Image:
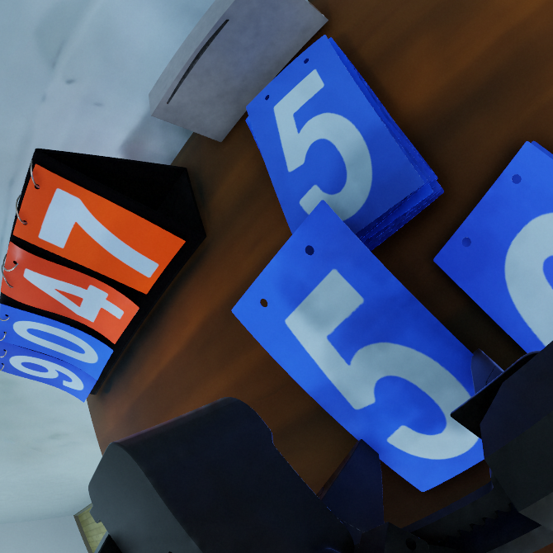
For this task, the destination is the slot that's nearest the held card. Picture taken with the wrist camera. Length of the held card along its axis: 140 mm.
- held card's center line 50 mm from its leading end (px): (344, 338)
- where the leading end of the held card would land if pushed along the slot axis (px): (200, 70)

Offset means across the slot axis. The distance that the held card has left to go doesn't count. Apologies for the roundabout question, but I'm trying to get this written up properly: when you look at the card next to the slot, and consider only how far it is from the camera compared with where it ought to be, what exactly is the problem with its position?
It's too far from the camera

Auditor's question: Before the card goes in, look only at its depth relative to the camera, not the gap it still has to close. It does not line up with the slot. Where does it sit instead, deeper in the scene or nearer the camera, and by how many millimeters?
Deeper in the scene, 9.1 mm

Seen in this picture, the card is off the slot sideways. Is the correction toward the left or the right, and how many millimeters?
Toward the left, 2.4 mm

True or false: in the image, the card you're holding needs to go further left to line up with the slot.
True

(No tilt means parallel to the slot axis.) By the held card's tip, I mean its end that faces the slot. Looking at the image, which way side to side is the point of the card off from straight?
Left
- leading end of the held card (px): (269, 259)
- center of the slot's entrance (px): (194, 62)

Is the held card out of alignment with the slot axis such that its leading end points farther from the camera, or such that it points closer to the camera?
closer

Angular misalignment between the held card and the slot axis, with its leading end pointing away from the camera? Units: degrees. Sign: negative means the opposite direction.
-13
